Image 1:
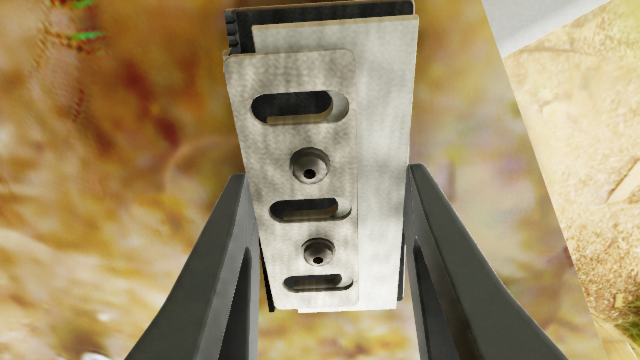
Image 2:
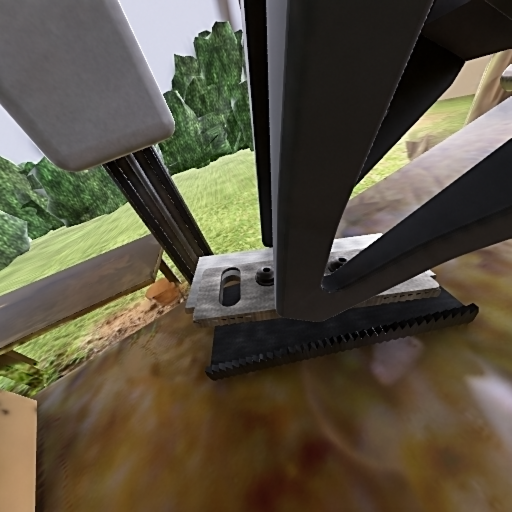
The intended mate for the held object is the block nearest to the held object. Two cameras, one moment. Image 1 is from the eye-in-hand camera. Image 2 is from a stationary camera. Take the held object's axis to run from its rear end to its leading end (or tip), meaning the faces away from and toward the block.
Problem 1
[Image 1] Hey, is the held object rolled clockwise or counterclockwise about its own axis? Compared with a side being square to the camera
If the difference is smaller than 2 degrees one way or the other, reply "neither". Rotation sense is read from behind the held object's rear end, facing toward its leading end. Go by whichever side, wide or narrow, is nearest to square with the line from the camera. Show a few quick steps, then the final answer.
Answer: Across its leading end, its midline runs from (256, 201) to (403, 193)
Square to the camera, that would run from (255, 199) to (402, 195)
So it's rolled about 1° counterclockwise
Final answer: neither
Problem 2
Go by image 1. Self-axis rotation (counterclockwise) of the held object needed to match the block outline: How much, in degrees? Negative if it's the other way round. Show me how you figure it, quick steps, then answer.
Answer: Across its leading end, its midline runs from (256, 201) to (403, 193)
Matched to the block, that would run from (256, 202) to (403, 192)
So it's rolled about 1° clockwise
Final answer: +1
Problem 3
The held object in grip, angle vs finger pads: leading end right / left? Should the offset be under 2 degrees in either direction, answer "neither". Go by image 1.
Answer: neither
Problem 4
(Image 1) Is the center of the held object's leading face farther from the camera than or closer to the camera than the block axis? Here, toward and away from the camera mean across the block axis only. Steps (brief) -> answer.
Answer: Image 1: leading end at (329, 197), block at (329, 180)
Image 2: leading end at (301, 275), block at (311, 297)
Let g be the gap along the axis, d the offset away from image 1's camera, and s the offset to the right in image 1
s ≈ 0.0 mm
In image 1 it looks 4.2 mm out along the axis: 0.44 g + 0.9 d = 4.2
In image 2 it looks 8.5 mm out along the axis: 0.63 g + 0.08 d + 0.78 s = 8.5
Solving: g = 13.8 mm, d = -2.1 mm
Final answer: Closer
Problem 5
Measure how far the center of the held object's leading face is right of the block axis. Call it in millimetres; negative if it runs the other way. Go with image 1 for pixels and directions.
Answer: 0.0
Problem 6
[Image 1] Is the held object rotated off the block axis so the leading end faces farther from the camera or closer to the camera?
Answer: Closer
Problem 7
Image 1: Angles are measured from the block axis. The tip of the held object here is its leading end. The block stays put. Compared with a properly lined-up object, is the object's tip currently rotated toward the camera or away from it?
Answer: The tip is rotated 11° toward the camera.
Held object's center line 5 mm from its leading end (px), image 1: (329, 211)
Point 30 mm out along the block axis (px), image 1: (329, 244)
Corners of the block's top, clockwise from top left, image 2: (217, 289), (383, 239), (475, 311), (209, 379)
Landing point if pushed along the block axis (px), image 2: (306, 298)
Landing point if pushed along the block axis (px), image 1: (329, 173)
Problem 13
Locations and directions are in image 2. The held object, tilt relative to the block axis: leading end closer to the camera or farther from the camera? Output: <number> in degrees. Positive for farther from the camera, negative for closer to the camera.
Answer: -2
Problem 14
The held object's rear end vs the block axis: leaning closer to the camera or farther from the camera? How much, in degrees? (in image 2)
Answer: Farther, 2 degrees
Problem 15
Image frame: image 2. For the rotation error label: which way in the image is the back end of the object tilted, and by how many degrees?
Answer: Right, 11°
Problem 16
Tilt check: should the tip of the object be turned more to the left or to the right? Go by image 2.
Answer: right
